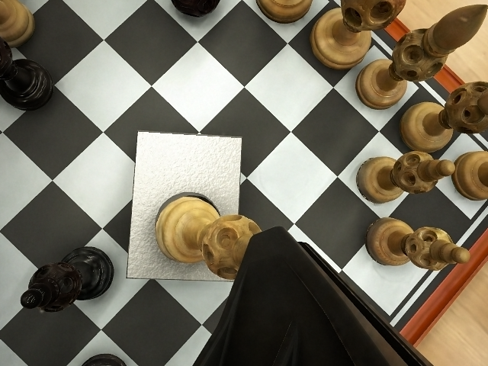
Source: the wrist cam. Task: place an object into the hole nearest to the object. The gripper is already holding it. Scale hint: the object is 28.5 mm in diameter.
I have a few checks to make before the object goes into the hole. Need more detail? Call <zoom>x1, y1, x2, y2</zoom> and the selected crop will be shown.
<zoom>90, 110, 290, 310</zoom>
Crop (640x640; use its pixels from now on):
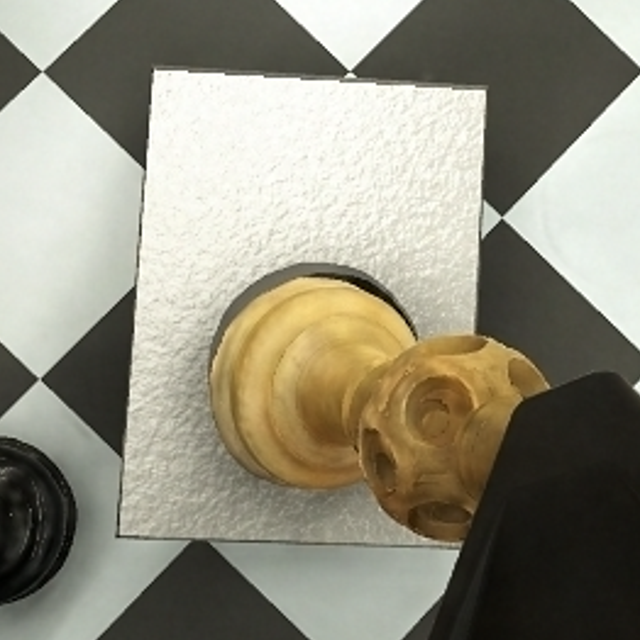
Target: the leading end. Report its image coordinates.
(309, 381)
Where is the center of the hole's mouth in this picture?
(314, 367)
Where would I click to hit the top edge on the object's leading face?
(314, 276)
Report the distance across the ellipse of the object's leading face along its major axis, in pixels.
213 px
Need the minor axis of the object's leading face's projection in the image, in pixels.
190 px
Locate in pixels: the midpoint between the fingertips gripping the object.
(606, 410)
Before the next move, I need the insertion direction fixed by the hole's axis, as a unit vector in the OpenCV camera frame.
[-0.09, 0.09, 0.99]
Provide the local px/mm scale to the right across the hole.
7.1
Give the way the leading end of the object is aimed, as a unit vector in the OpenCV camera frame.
[-0.52, -0.01, 0.85]
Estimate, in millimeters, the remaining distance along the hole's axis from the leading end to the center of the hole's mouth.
Can't tell exactly from nearly end-on: probably 3 to 21 mm. A side view would help.
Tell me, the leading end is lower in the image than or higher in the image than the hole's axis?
Lower
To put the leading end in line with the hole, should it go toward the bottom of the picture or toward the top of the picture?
Up
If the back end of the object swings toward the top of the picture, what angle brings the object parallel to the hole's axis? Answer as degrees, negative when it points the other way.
5
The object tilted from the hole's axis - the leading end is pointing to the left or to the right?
Left
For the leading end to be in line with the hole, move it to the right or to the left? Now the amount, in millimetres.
0 mm
